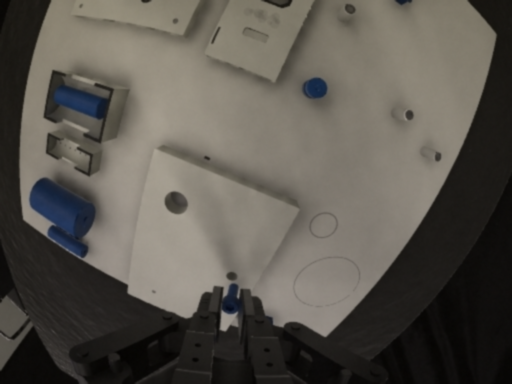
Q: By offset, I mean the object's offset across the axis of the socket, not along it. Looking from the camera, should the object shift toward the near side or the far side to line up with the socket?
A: Near side
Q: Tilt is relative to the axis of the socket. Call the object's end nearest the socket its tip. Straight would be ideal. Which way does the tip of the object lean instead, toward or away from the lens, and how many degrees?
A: Away from the lens, 11°
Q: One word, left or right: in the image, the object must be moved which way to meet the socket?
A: left
